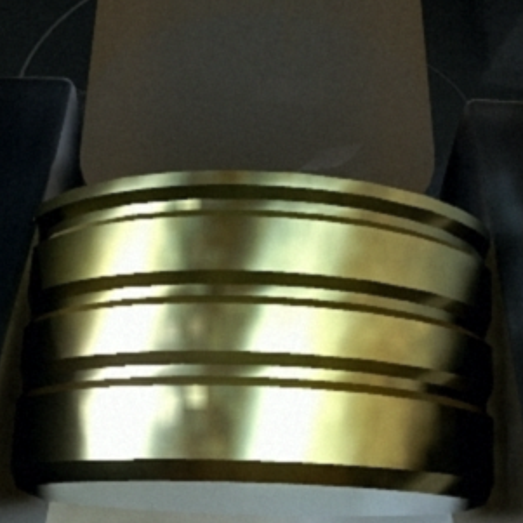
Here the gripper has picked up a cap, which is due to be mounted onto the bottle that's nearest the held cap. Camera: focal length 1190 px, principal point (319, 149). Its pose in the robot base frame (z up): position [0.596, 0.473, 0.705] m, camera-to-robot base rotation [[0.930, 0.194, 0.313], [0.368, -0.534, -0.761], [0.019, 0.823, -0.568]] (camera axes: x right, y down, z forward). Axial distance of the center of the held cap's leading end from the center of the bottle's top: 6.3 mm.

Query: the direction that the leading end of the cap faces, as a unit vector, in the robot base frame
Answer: [-0.05, 0.25, -0.97]
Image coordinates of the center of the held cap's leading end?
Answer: (261, 243)
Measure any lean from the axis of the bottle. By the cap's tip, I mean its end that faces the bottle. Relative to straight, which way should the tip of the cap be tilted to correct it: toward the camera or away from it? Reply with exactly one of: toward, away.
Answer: away
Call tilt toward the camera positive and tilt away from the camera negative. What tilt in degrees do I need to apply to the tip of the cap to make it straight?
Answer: -14°
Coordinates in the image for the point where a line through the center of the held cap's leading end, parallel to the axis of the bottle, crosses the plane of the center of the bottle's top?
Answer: (262, 166)
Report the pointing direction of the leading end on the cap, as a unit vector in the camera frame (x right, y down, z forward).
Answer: [0.03, -0.94, 0.35]
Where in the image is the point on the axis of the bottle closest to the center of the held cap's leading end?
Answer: (256, 247)
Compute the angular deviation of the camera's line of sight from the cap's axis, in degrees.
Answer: 74
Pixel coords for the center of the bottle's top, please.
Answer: (257, 170)
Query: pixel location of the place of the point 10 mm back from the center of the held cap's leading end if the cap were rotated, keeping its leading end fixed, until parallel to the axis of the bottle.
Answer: (260, 383)
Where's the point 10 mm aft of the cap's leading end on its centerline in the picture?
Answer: (254, 394)
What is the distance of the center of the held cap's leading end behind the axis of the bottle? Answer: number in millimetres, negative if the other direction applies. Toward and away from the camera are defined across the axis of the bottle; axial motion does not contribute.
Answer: -0.5
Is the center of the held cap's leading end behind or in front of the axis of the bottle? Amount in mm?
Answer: 0.5 mm in front
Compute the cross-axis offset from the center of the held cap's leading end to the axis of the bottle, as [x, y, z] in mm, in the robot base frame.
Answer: [-0.1, -0.6, 0.0]
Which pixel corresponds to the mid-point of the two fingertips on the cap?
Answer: (263, 194)
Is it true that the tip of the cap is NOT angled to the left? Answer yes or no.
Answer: yes
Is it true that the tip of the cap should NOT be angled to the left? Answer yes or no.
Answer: no
